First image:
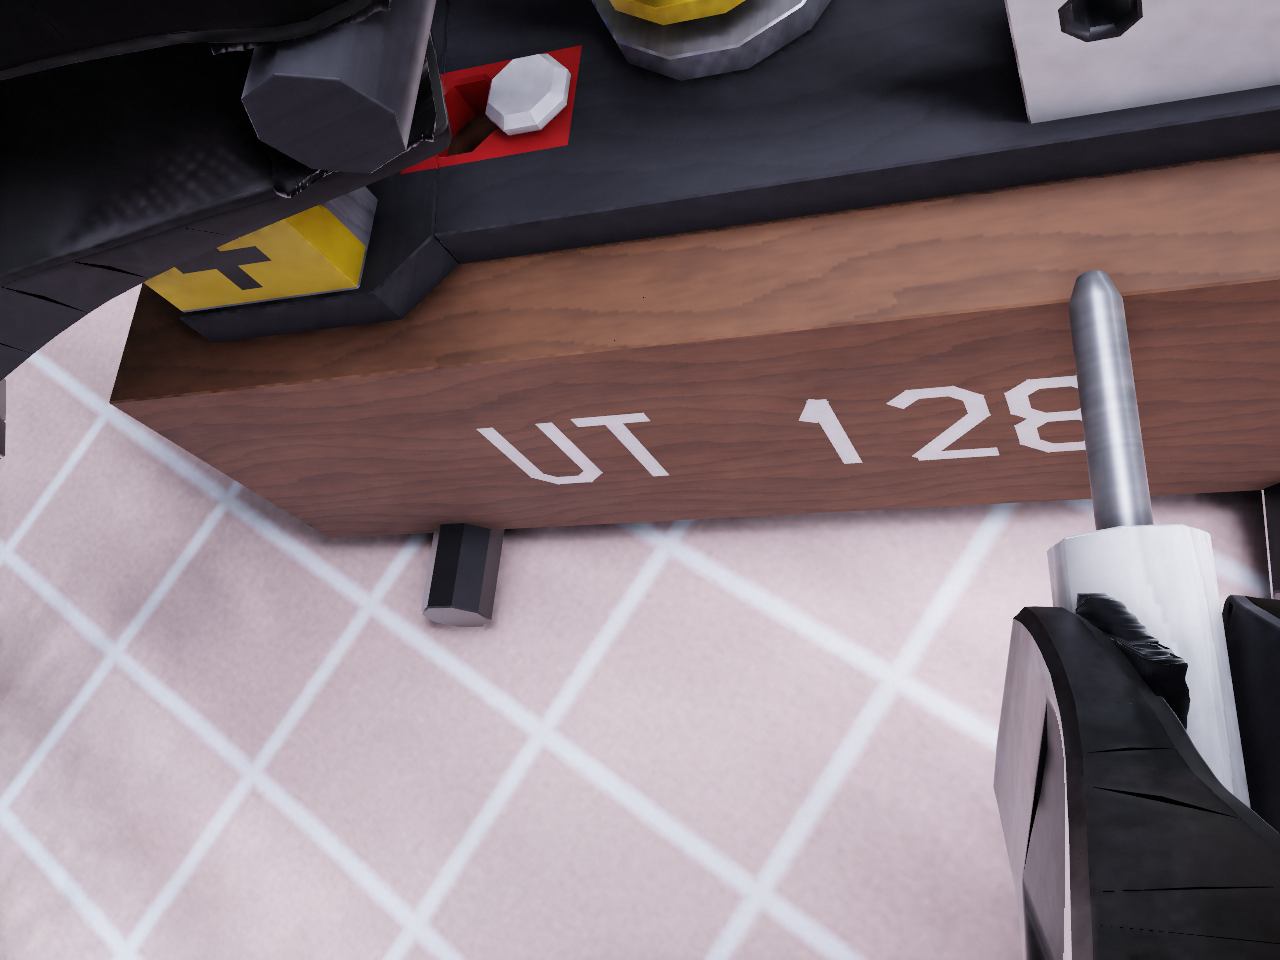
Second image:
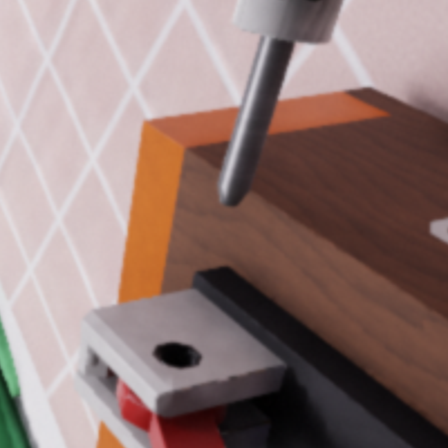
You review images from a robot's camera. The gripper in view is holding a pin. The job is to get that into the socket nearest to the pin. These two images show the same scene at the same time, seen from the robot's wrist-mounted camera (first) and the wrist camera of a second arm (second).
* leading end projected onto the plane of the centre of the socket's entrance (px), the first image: (1082, 34)

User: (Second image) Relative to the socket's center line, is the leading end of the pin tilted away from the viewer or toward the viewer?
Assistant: toward

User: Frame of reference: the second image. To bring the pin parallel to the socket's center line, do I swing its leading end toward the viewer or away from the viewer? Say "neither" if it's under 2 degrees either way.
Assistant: away
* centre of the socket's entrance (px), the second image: (177, 355)
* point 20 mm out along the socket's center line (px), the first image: (1107, 175)
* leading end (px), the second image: (228, 204)
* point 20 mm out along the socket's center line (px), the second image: (196, 253)
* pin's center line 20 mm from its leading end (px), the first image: (1117, 475)

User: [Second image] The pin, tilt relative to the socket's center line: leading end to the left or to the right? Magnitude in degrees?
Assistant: 5 degrees left
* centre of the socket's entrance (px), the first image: (1100, 12)
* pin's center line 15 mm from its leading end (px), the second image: (256, 109)
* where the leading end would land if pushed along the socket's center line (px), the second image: (197, 358)
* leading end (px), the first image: (1091, 274)

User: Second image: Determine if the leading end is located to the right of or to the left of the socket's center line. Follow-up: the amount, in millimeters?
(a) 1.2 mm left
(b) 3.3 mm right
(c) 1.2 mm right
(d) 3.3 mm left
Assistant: b

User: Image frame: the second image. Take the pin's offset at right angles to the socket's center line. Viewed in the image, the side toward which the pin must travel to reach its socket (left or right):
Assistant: Left
